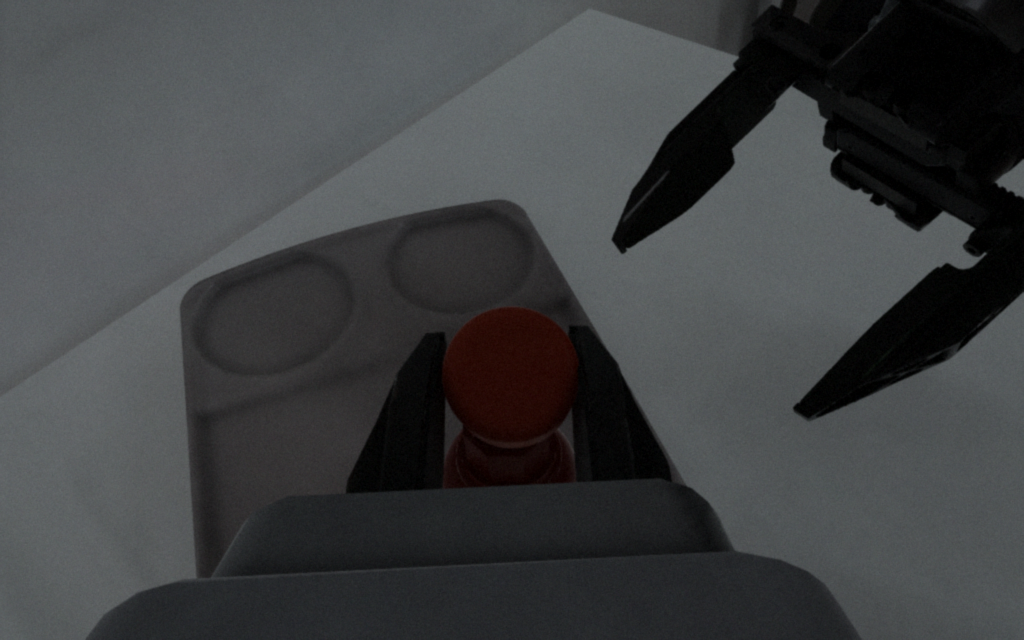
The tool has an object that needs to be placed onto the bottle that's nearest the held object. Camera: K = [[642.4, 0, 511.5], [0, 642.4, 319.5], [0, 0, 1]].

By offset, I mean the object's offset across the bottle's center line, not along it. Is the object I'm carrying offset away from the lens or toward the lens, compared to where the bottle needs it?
It's offset toward the lens.

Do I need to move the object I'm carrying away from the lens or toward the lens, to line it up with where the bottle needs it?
I need to move it away from the lens.

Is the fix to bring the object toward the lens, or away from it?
Away from the lens, 3 mm.

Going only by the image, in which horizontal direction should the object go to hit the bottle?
Leftward

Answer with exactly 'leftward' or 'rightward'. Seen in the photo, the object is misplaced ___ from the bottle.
rightward

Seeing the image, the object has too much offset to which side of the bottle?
The right

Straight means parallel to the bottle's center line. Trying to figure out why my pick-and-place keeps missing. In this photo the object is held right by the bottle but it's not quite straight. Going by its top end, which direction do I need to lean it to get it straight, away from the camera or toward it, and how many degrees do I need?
Away from the camera, 24°

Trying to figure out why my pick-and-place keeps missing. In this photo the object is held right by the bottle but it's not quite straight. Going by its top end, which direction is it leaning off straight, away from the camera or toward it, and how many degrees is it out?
Toward the camera, 24°

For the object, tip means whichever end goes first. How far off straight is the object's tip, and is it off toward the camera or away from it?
24°, away from the camera
